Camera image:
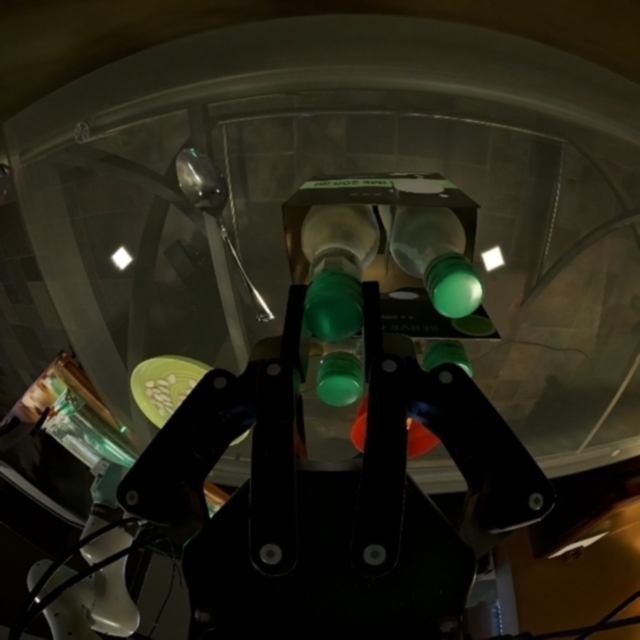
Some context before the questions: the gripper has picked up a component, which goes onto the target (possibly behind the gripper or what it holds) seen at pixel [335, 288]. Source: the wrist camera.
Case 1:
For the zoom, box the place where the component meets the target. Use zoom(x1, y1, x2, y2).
zoom(290, 230, 390, 330)
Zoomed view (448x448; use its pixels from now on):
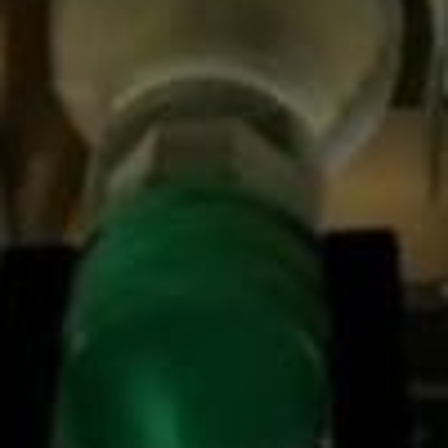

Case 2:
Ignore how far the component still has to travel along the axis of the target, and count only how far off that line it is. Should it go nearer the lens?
Yes

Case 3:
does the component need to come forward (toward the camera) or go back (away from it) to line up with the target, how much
forward, 1.6 mm

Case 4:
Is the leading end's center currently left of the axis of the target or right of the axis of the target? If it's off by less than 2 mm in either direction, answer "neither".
neither

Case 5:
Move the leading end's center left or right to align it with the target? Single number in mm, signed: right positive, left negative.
-0.5

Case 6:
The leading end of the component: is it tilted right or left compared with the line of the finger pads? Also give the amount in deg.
1° right
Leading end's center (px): (205, 287)
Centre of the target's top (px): (202, 264)
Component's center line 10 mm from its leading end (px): (202, 348)
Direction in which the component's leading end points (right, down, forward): [0.07, -0.61, 0.79]
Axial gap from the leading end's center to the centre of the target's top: 1.7 mm
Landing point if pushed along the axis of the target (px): (206, 279)
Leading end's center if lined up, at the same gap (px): (201, 272)
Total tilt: 4°
